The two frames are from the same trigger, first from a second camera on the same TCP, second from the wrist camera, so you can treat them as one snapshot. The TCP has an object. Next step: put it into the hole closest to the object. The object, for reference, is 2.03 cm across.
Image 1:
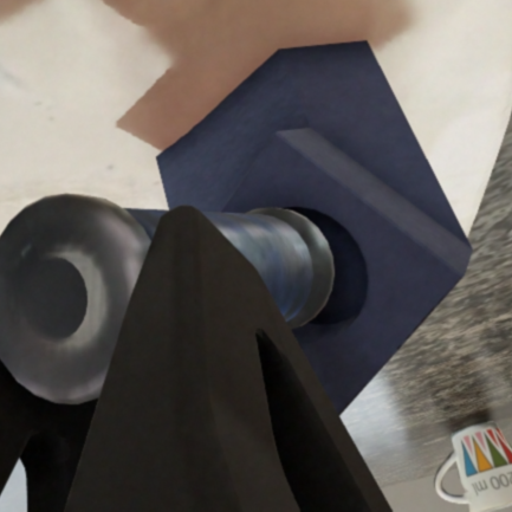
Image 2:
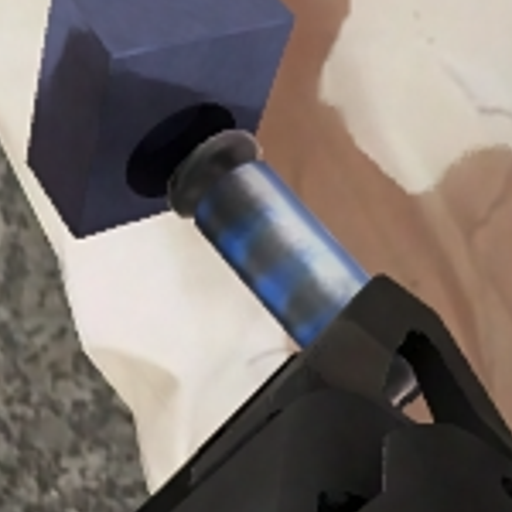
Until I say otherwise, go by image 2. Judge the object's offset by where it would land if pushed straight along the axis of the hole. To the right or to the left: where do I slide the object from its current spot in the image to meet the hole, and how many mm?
To the left, 2.2 mm
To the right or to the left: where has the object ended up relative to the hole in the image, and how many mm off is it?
To the right, 2.2 mm
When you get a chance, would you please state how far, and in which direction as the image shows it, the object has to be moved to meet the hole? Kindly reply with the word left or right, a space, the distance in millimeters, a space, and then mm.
left 2.2 mm
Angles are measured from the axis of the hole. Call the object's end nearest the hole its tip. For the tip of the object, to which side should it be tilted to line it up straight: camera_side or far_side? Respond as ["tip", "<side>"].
["tip", "far_side"]
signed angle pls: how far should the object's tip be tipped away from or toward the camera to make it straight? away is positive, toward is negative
+9°
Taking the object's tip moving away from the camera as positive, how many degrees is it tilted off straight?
-9°
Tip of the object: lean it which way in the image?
Right
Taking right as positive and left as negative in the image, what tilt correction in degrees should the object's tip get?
4°
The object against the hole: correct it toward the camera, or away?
toward the camera
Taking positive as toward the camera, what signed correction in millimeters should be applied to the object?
+2.1 mm
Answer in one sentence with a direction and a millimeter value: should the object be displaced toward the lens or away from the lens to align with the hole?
It should be displaced 2.1 mm toward the lens.
